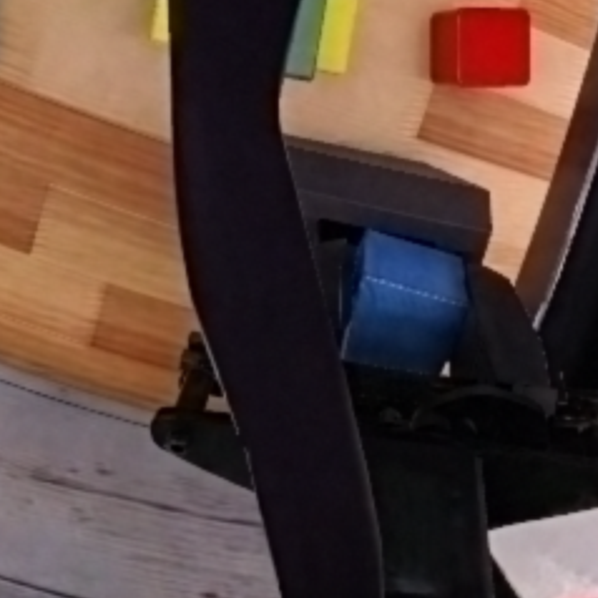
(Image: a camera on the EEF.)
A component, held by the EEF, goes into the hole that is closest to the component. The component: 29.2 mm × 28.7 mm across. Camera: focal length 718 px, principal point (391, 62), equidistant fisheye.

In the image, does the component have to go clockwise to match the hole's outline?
No.
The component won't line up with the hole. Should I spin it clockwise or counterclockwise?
Spin it 8° counterclockwise.
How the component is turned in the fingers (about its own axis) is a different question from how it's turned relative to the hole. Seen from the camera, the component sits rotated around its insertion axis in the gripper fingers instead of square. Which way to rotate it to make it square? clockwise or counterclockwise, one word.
counterclockwise
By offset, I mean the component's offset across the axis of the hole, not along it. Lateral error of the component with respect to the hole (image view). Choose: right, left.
Right
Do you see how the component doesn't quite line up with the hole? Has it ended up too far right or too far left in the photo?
It's ended up too far right.
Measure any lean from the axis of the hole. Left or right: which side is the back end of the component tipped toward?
Right
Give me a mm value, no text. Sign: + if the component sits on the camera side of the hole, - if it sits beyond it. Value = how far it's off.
2
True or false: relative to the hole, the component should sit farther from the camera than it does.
True
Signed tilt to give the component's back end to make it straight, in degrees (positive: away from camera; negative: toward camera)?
+9°
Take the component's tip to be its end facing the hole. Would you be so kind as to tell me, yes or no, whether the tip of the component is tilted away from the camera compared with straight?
Yes
